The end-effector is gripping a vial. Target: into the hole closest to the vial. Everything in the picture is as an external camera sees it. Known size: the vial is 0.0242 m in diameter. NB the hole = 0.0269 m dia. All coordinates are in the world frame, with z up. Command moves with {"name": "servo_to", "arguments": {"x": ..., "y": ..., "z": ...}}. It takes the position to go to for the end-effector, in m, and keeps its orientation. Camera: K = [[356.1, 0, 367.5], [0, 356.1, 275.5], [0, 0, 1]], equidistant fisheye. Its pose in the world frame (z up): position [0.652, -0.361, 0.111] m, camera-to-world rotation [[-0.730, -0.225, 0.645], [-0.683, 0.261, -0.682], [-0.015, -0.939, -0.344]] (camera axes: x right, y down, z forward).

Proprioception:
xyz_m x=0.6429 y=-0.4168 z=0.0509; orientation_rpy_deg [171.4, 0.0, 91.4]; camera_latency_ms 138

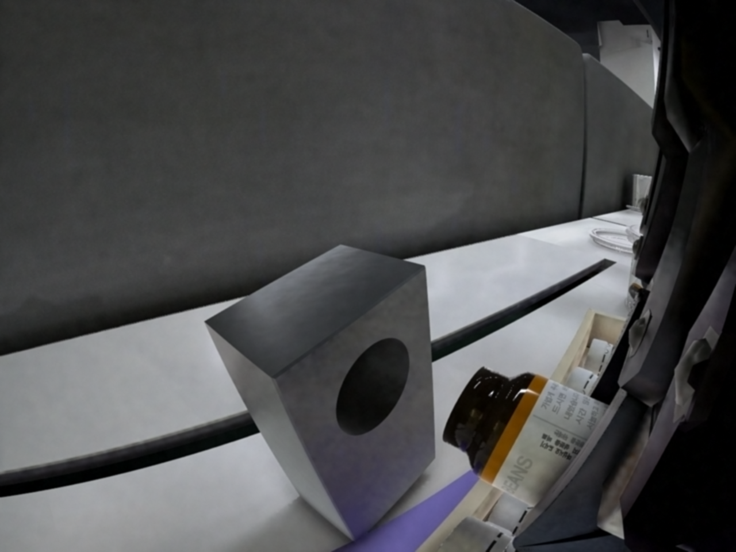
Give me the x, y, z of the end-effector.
x=0.6429 y=-0.4168 z=0.0509

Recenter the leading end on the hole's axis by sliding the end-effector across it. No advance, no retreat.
{"name": "servo_to", "arguments": {"x": 0.6429, "y": -0.4143, "z": 0.0452}}
